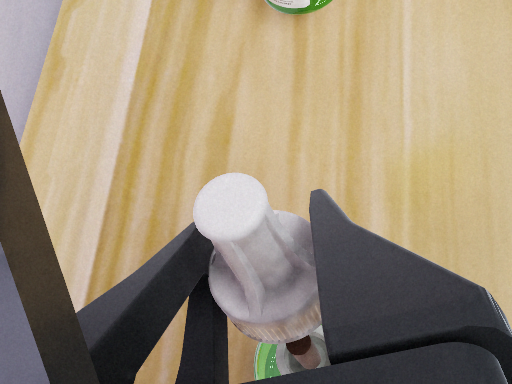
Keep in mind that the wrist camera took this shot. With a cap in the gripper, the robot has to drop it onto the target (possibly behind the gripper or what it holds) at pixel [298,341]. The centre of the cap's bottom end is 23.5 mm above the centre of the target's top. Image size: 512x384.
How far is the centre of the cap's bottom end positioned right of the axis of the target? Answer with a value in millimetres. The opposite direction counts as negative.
-1.4
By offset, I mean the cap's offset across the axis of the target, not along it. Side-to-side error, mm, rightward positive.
-1.4 mm
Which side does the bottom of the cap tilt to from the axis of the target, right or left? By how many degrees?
right, 6 degrees
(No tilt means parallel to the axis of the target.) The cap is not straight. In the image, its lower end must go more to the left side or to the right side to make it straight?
left
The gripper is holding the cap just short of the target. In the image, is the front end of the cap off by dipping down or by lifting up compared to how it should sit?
down
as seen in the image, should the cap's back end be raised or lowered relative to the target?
it should be lowered.
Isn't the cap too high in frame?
Yes
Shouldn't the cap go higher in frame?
No
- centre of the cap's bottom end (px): [279, 286]
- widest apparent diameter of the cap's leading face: 118 px
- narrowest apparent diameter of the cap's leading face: 106 px
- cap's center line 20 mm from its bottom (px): [257, 250]
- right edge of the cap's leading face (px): [338, 281]
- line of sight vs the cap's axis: 27 degrees
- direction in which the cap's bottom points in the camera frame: [0.28, 0.53, 0.80]
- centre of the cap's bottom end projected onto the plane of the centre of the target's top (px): [292, 306]
